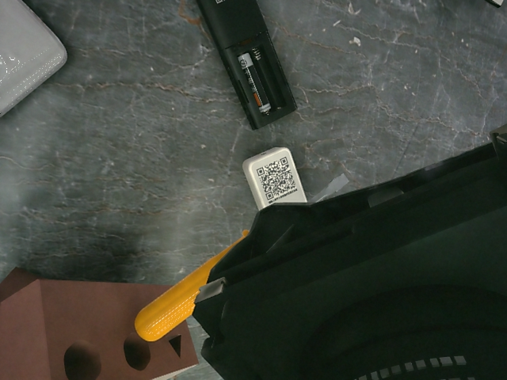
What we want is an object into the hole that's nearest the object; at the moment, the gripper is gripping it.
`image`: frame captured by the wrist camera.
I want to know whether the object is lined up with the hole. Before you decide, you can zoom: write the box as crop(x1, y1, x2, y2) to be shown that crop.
crop(90, 230, 240, 380)
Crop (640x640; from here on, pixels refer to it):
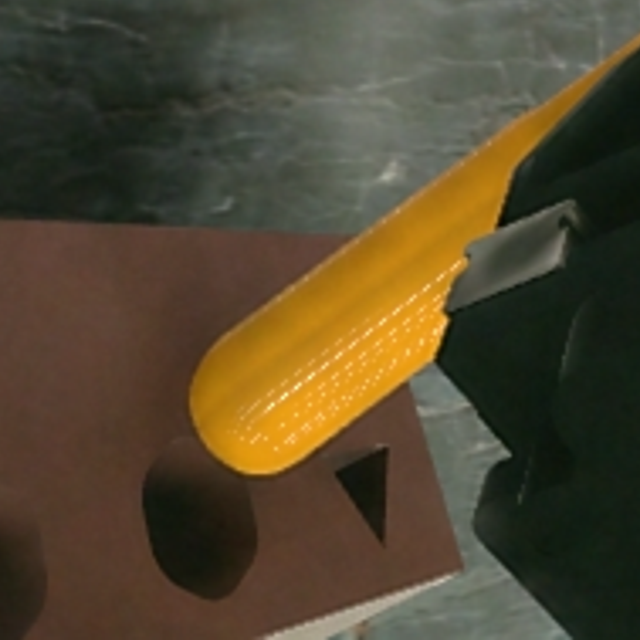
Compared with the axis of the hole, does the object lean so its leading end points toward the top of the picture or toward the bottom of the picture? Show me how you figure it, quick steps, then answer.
Leading end at (209, 435)
30 mm back along its center line: (424, 274)
If it were straight, that would be at (416, 324)
The difference has a component of 43.6 px toward the top of the picture
At about 8.91 px/mm, that's 43.6 / 8.91 = 4.9 mm
Its back end leans asin(4.9 / 30) = 9° that way, so its leading end points toward the bottom of the picture
=> down
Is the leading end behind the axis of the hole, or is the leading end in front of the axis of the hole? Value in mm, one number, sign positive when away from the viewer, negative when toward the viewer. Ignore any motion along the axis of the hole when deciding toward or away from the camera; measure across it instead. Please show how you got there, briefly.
Leading end at (209, 435), hole at (201, 516)
Gap along the axis ≈ 4.9 mm
Pushed straight in, it lands at (177, 452)
Its miss has a component of 0.1 px away from the viewer
Scale that way ≈ 6.21 px/mm
Offset = 0.1 / 6.21 = 0.0 mm
=> 0.0
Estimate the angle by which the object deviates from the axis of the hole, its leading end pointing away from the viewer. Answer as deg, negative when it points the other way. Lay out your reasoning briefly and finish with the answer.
If it were straight, the object would be seen about 51° from end-on
It's seen about 70° from end-on
Its back end leans 70 - 51 = 19° away from the viewer, so its leading end points toward the viewer
=> -19
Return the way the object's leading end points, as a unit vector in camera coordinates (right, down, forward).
[-0.80, 0.58, -0.13]
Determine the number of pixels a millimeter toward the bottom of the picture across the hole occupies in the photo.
9.1
